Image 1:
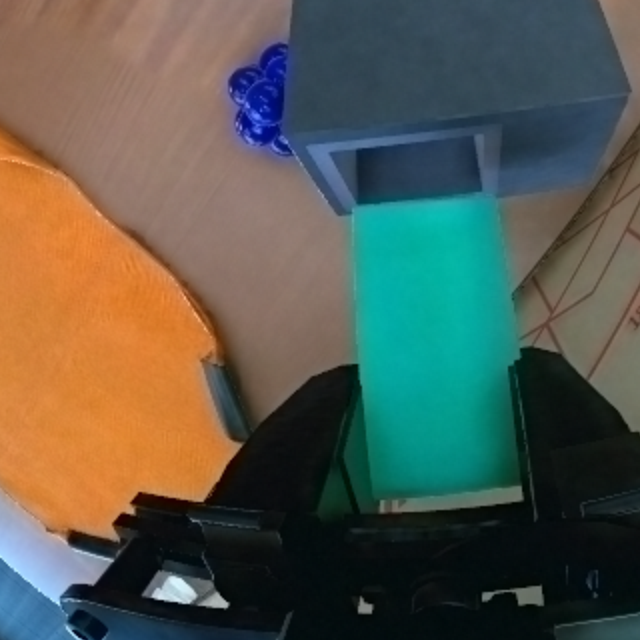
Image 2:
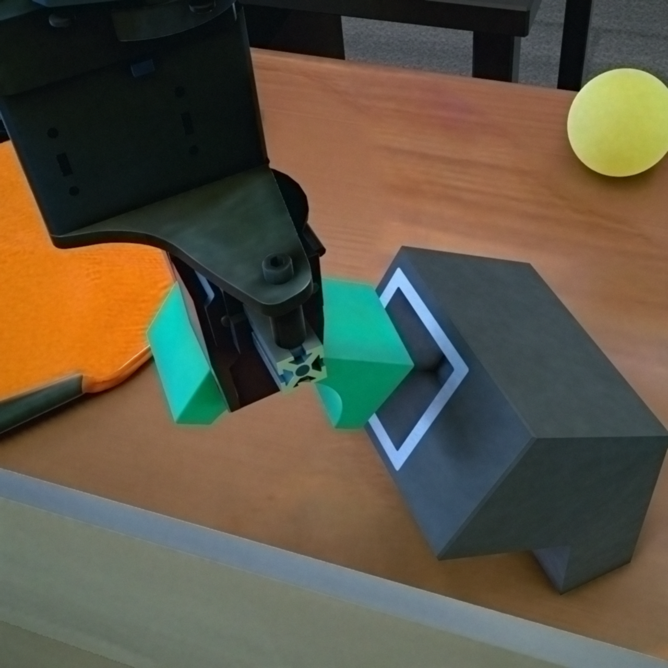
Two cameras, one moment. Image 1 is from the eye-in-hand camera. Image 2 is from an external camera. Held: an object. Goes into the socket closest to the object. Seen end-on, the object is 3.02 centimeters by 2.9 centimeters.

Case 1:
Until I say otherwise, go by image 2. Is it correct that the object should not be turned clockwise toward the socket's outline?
Yes
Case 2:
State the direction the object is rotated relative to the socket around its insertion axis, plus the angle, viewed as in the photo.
clockwise, 5.2°
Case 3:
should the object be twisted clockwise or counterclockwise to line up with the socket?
counterclockwise
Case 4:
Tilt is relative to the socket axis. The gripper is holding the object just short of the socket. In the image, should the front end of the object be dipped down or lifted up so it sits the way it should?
up
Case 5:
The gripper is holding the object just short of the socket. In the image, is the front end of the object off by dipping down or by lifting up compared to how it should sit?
down
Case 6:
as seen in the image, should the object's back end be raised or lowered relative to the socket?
it should be lowered.
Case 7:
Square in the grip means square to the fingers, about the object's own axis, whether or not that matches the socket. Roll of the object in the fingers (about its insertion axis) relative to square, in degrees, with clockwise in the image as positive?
7.8°
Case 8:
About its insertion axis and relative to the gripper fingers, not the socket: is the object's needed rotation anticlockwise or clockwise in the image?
anticlockwise
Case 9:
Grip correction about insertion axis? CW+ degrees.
-7.8°
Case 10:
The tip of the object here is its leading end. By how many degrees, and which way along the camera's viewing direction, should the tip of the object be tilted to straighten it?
2.2° toward the camera
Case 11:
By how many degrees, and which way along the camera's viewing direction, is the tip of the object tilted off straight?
2.2° away from the camera
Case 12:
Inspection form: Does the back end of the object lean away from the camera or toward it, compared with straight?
The back end leans 2.2° toward the camera.
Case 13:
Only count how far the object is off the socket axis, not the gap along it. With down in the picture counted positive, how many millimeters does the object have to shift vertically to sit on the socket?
2.9 mm
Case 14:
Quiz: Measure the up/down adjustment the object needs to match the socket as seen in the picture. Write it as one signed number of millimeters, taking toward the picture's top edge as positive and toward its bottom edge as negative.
-2.9 mm
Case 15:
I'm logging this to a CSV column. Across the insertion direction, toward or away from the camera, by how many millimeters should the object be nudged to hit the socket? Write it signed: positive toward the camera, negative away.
-5.5
